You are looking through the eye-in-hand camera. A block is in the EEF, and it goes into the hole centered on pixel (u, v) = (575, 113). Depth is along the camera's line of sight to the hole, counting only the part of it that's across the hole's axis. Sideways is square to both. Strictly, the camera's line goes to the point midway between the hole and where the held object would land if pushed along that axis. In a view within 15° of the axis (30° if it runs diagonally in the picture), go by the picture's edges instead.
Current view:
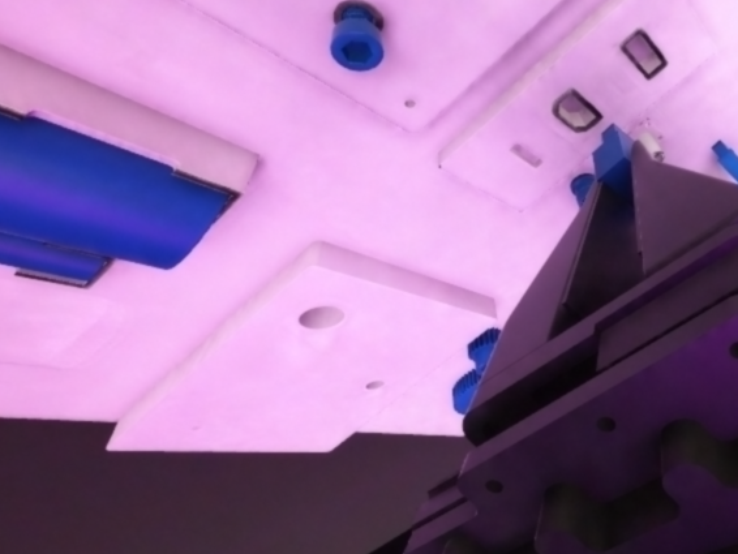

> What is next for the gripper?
Swing the block's back end 8.4° to the right and 12.4° further from the camera, pivoting on its leading end. Turn it 5.9° clockwise, as seen from its back end. Move the block 10.0 mm to the left and 1.8 mm further from the camera. Then slide it straight in.

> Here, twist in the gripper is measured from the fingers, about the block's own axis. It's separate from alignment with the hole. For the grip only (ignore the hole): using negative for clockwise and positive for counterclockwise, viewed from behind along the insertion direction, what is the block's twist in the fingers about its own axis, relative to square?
5.1°

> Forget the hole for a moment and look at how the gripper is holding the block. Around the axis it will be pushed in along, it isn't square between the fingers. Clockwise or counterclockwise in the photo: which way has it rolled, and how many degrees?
counterclockwise, 5.1 degrees

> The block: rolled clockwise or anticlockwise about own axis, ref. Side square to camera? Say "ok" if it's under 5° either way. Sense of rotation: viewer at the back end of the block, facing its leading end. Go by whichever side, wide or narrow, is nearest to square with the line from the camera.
Anticlockwise
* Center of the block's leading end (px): (620, 142)
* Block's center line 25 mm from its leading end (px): (632, 184)
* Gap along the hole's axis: 30.0 mm
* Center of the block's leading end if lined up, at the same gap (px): (598, 159)
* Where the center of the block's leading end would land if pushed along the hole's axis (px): (595, 99)
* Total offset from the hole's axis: 10.2 mm
